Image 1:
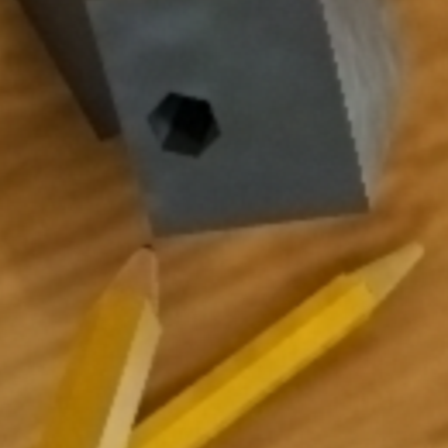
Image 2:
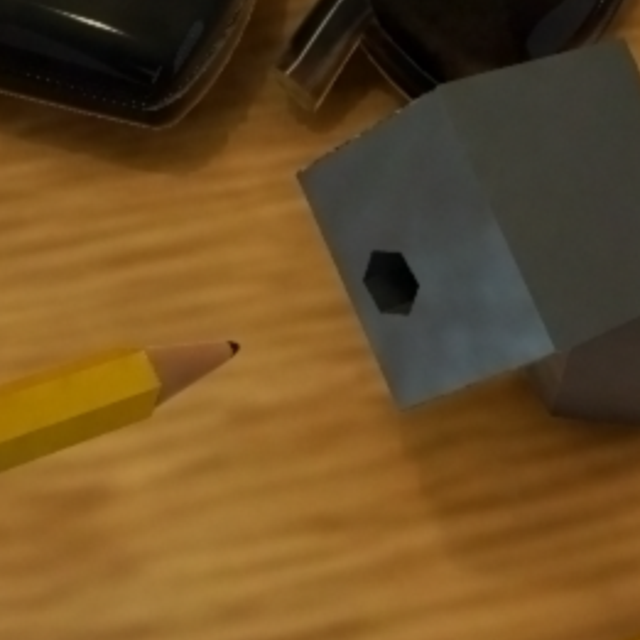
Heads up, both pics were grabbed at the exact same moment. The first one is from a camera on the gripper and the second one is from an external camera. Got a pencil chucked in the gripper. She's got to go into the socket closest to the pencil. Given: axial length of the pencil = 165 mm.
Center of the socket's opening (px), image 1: (183, 125)
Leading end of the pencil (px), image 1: (148, 248)
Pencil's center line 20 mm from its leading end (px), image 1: (113, 350)
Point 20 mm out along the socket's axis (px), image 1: (146, 215)
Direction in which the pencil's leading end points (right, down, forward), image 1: [0.19, -0.54, 0.82]
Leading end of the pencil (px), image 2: (237, 346)
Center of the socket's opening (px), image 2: (390, 283)
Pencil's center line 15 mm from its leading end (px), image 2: (130, 383)
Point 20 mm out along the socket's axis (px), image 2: (267, 328)
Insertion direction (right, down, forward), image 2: [0.75, -0.21, 0.63]
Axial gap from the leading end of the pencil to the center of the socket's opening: 25.9 mm
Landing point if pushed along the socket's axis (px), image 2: (400, 284)
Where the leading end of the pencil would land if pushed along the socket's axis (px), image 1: (196, 129)

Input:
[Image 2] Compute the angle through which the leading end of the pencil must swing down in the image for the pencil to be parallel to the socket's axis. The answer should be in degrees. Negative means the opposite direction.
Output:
-1.2

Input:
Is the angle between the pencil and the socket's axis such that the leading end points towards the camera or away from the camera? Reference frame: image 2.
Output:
Away

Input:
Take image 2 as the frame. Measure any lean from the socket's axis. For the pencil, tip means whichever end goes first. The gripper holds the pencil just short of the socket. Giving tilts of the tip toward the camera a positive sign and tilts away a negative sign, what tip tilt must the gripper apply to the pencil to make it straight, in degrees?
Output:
+3.0°

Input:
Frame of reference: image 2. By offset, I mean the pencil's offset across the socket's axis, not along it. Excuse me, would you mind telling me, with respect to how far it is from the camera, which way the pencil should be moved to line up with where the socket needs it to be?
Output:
Farther from the camera
